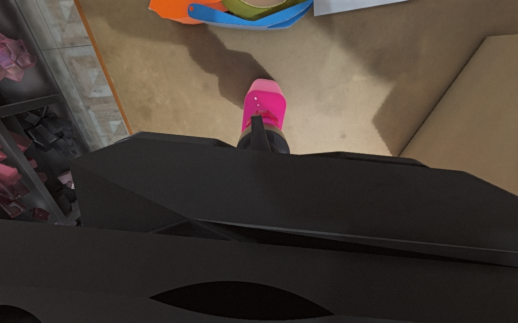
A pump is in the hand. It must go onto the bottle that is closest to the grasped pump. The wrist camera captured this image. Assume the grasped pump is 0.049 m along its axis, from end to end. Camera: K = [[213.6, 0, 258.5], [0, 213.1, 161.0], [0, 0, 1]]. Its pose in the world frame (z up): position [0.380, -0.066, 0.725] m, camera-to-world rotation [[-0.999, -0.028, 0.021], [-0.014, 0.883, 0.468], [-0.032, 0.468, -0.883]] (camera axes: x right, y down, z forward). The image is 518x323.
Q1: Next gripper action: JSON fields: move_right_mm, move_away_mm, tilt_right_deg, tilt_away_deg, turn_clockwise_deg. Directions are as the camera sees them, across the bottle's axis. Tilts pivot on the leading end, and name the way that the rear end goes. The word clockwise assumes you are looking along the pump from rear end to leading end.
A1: {"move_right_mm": -0.3, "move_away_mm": -0.1, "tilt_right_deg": -1, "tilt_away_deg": 6, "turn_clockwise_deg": 0}
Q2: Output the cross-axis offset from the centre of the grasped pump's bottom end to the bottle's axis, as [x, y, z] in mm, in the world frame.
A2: [0.3, -0.1, 0.0]
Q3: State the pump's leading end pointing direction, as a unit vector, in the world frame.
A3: [0.03, 0.10, -0.99]
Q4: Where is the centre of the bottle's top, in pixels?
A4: [262, 132]
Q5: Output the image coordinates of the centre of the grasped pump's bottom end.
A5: [262, 146]
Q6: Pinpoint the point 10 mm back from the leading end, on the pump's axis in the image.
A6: [262, 150]
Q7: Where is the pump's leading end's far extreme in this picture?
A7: [261, 168]
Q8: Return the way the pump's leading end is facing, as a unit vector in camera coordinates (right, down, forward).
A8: [0.00, -0.38, 0.93]
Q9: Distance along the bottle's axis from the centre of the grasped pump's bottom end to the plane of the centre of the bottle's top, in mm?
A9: 29 mm
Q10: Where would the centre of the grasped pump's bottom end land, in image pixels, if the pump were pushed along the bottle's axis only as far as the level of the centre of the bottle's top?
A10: [262, 132]
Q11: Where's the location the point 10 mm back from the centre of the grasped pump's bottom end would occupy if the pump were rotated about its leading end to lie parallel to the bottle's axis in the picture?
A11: [262, 152]
